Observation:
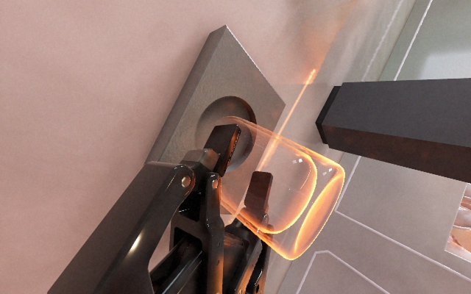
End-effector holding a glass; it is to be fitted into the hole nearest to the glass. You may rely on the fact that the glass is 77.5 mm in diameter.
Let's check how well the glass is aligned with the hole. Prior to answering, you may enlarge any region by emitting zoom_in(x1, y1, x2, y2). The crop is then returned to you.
zoom_in(100, 44, 350, 294)
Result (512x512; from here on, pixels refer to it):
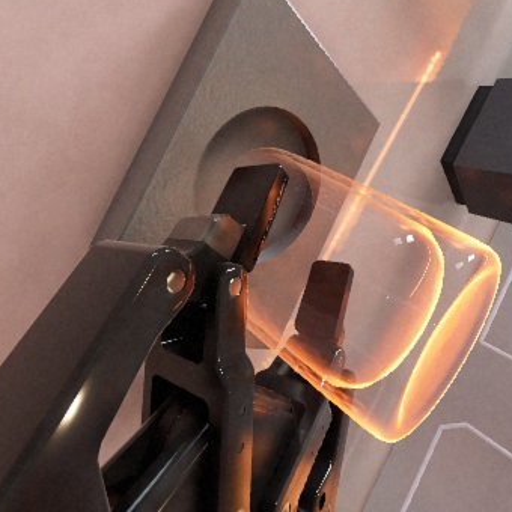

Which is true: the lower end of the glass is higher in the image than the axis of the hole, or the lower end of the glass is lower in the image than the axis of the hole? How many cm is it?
lower, 1.8 cm

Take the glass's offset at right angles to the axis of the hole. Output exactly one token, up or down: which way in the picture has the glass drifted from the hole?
down

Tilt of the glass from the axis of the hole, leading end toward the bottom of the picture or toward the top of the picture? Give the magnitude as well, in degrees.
up, 4.3 deg

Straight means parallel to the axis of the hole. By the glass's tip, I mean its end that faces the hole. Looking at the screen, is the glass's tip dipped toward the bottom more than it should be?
No

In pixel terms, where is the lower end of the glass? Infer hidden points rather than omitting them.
[258, 225]

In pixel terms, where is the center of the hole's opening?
[266, 190]

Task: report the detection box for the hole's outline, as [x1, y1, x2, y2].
[192, 106, 320, 264]

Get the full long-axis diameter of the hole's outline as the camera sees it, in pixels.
162 px

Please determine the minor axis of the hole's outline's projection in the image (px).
123 px

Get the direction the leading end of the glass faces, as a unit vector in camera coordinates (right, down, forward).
[-0.62, -0.34, 0.71]

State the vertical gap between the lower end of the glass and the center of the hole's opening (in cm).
0.3 cm

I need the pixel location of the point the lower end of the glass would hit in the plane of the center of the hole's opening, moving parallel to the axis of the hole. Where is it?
[254, 223]

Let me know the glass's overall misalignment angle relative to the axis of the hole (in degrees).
4.3 deg

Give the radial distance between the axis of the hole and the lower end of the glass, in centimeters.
1.8 cm
